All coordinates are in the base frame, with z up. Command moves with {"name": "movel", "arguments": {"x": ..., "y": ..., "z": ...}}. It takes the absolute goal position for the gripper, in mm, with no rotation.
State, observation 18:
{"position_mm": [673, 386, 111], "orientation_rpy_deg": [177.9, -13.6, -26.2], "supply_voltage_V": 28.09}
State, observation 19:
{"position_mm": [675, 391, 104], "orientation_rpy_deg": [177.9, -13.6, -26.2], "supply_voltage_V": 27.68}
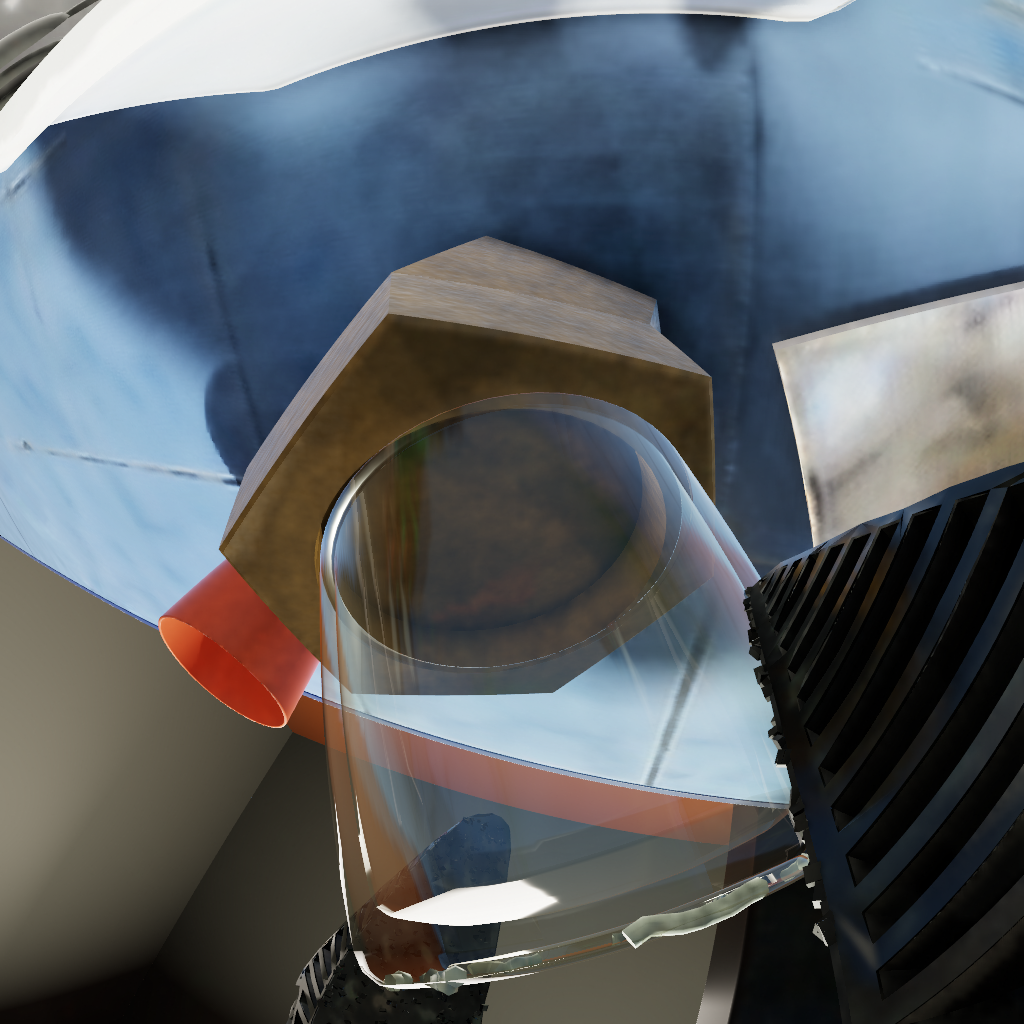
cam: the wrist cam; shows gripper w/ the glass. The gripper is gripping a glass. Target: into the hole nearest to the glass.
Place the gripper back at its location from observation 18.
{"name": "movel", "arguments": {"x": 673, "y": 386, "z": 111}}
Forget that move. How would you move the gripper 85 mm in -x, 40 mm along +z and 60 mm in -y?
{"name": "movel", "arguments": {"x": 590, "y": 331, "z": 144}}
